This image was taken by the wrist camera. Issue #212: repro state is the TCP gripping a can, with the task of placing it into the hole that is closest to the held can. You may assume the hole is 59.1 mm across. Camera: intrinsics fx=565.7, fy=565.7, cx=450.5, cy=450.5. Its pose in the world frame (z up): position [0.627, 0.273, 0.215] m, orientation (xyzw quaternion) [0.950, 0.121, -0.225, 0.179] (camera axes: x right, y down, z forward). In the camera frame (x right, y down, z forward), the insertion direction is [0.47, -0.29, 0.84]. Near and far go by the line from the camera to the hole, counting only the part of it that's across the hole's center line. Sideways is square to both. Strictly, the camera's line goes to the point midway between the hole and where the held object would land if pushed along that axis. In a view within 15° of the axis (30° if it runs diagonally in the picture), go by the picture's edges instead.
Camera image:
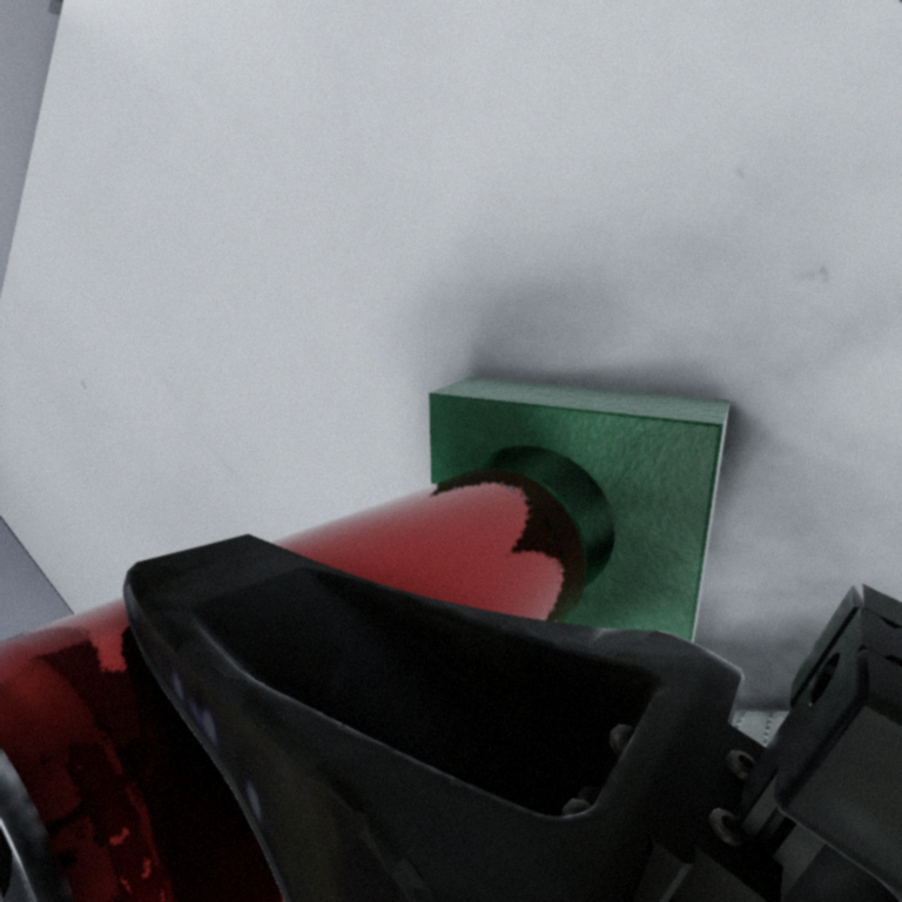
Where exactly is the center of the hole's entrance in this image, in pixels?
(532, 522)

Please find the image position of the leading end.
(511, 547)

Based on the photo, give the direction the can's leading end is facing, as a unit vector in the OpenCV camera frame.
[0.53, -0.15, 0.84]

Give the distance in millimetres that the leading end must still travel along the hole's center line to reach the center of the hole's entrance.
21 mm

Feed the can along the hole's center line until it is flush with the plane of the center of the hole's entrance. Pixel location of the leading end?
(532, 523)

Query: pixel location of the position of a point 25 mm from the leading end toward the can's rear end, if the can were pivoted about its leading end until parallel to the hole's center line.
(479, 583)

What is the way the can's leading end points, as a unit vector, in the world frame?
[0.09, -0.11, -0.99]

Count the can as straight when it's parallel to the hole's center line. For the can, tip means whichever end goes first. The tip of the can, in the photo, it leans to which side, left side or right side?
right

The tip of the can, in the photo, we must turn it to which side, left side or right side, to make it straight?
left

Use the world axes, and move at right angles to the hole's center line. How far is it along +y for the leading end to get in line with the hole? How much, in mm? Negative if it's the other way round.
0

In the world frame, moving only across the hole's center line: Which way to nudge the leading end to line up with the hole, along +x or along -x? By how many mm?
0 mm

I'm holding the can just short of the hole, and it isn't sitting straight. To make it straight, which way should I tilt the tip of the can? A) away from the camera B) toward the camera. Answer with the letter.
B

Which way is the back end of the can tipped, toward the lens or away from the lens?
Toward the lens
